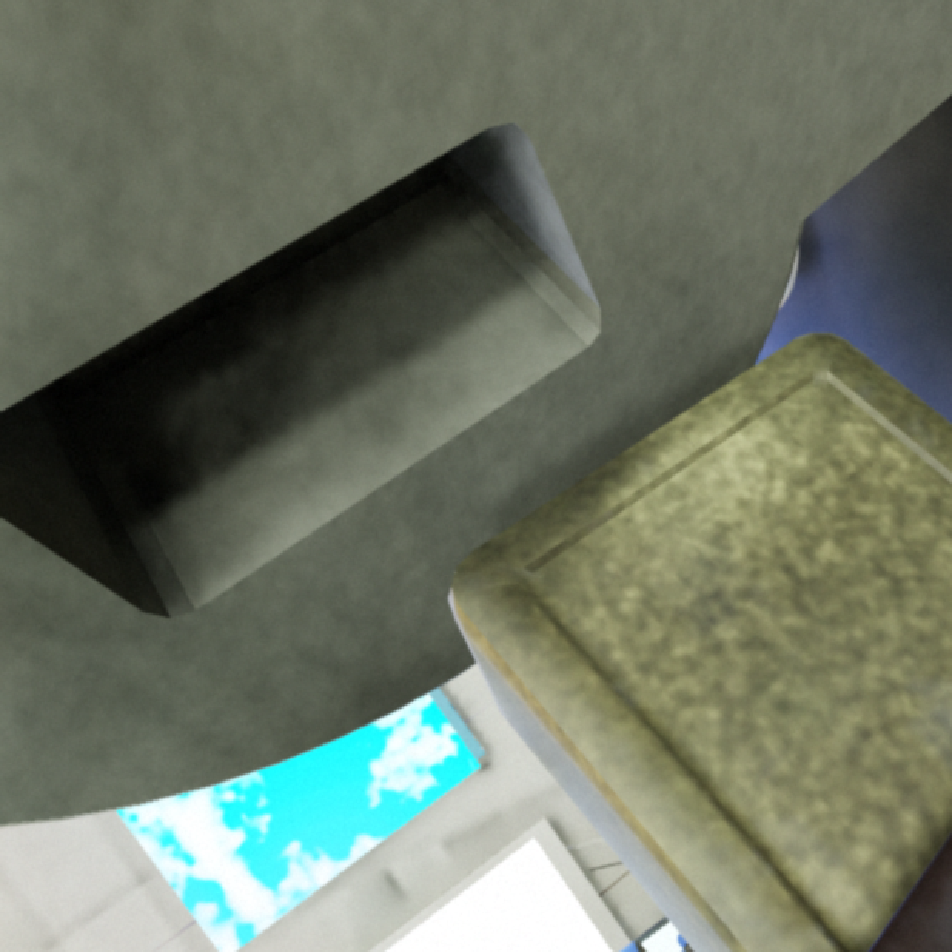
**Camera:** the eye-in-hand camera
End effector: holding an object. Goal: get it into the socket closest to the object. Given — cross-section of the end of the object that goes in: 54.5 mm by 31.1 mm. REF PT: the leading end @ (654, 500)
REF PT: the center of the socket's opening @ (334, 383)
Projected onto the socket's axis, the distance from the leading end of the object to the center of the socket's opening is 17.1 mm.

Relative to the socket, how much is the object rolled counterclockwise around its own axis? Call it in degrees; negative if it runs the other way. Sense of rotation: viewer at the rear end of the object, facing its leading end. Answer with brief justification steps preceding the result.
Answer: Across its leading end, its midline runs from (472, 621) to (809, 397)
Matched to the socket, that would run from (480, 634) to (809, 381)
So it's rolled about 8° clockwise
Answer: -8
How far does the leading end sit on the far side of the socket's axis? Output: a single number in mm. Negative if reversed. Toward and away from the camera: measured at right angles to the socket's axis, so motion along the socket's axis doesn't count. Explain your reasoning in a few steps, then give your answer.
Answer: Leading end at (654, 500), socket at (334, 383)
Gap along the axis ≈ 17.1 mm
Pushed straight in, it lands at (576, 413)
Its miss has a component of 167.4 px away from the camera
Scale that way ≈ 6.0 px/mm
Offset = 167.4 / 6.0 = 27.9 mm
Answer: 27.9
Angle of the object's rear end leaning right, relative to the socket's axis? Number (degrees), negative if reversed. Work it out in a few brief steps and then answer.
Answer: Leading end at (654, 500)
30 mm back along its center line: (825, 685)
If it were straight, that would be at (818, 684)
The difference has a component of 5.7 px right
At about 9.6 px/mm, that's 5.7 / 9.6 = 0.6 mm
Its rear end leans asin(0.6 / 30) = 1° that way, so its leading end points left
Answer: 1
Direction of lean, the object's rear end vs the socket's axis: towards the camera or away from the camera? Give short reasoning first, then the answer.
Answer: Leading end at (654, 500)
30 mm back along its center line: (825, 685)
If it were straight, that would be at (818, 684)
The difference has a component of 5.9 px away from the camera
At about 3.17 px/mm, that's 5.9 / 3.17 = 1.9 mm
Its rear end leans asin(1.9 / 30) = 4° that way, so its leading end points towards the camera
Answer: away
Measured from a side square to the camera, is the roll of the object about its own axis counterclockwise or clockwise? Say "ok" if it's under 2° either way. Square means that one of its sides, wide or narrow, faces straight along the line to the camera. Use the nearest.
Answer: clockwise
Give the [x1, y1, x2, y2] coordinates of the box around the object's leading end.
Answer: [447, 329, 811, 661]
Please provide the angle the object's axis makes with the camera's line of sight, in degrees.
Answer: 62°
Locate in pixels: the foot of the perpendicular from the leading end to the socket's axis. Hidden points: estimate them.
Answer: (413, 492)
